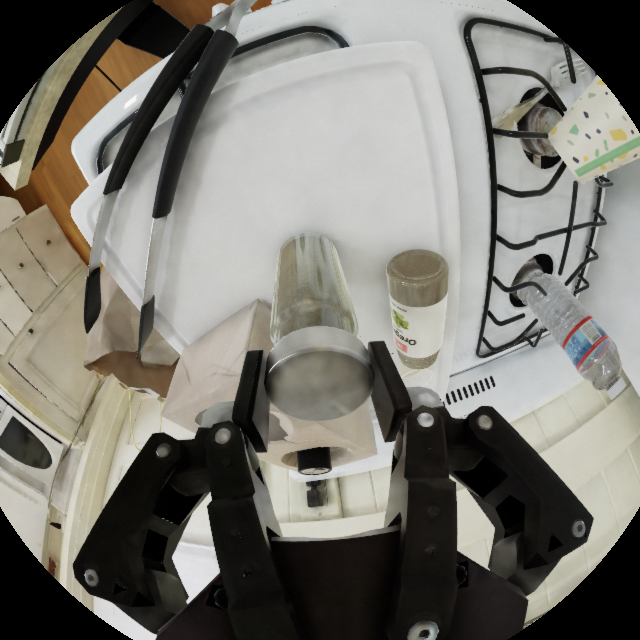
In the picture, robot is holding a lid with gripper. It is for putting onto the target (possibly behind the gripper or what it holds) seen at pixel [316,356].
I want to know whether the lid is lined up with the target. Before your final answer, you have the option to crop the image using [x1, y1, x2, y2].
[240, 250, 420, 430]
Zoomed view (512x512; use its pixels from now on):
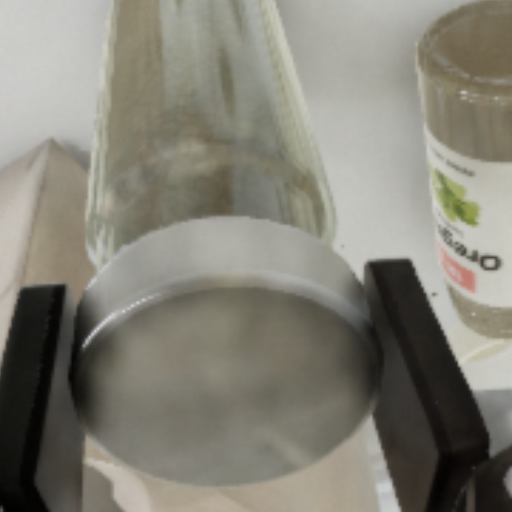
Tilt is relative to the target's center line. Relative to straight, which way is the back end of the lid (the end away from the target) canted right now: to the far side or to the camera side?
Camera side
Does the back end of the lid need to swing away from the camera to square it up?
Yes
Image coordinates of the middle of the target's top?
(218, 304)
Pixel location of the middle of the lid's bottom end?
(222, 337)
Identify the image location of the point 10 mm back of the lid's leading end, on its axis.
(227, 385)
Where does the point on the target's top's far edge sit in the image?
(224, 373)
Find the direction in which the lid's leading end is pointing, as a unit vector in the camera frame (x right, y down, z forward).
[-0.07, -0.54, 0.84]
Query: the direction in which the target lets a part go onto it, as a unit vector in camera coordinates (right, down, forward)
[-0.08, -0.67, 0.74]
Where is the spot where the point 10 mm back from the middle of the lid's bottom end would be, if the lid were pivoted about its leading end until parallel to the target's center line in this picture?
(228, 392)
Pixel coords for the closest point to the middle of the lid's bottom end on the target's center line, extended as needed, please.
(221, 337)
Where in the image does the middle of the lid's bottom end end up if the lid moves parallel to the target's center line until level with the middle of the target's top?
(219, 304)
